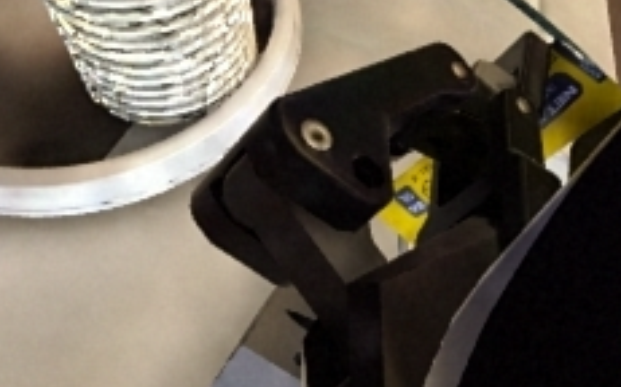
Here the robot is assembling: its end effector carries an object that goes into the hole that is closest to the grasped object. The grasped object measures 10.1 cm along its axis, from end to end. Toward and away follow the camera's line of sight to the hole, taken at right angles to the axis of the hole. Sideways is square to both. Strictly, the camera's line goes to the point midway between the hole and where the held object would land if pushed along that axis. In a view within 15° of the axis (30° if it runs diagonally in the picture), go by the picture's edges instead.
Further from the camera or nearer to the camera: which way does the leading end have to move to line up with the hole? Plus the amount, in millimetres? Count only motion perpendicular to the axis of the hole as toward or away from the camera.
Further, 2 mm
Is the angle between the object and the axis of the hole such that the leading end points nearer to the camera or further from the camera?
Further
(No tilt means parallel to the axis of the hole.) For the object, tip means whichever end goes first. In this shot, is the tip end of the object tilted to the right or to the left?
It's tilted to the left.
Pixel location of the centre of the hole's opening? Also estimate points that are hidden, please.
[316, 329]
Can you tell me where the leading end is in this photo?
[394, 229]
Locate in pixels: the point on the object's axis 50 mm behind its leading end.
[485, 156]
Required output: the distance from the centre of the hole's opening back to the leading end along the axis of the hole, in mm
68 mm
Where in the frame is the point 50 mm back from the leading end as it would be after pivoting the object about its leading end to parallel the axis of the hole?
[468, 137]
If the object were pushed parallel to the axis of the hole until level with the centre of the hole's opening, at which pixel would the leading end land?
[312, 330]
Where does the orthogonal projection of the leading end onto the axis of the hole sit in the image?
[398, 228]
